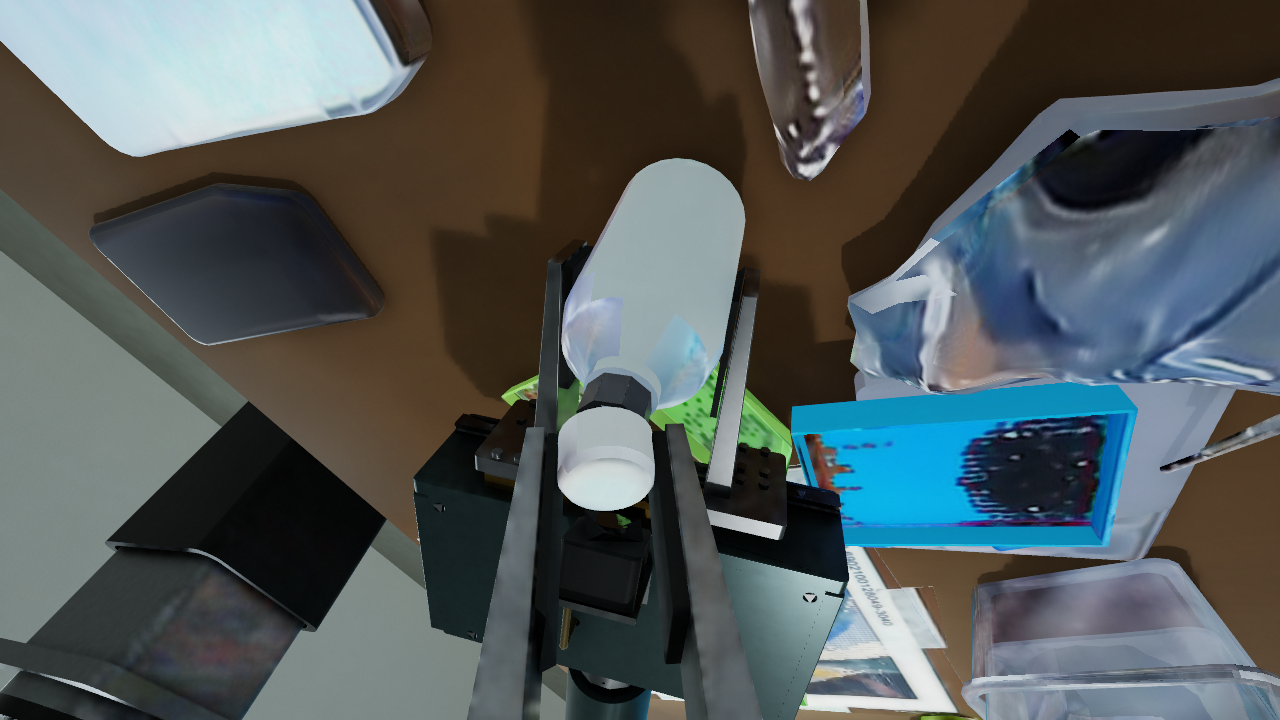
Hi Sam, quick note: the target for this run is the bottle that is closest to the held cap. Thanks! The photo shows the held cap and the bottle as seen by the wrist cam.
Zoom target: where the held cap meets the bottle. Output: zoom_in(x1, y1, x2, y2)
zoom_in(510, 370, 660, 520)
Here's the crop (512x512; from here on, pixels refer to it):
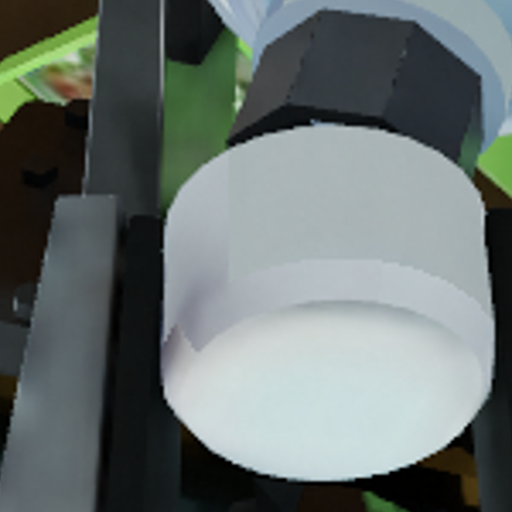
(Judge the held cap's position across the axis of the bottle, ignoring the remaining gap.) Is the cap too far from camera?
Yes
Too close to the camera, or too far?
Too far.
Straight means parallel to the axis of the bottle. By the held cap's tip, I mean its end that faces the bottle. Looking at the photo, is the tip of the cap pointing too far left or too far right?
It's pointing too far left.
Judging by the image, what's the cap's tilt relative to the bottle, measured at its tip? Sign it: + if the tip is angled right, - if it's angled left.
-17°
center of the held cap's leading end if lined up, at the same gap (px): (327, 226)
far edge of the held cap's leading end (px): (296, 335)
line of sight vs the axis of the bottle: 52 degrees
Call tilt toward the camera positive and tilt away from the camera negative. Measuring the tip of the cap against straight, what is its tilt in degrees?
-6°
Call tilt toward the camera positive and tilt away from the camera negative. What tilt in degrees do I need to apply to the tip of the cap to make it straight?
+6°
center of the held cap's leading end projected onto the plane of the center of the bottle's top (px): (339, 199)
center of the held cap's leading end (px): (326, 236)
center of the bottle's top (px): (341, 188)
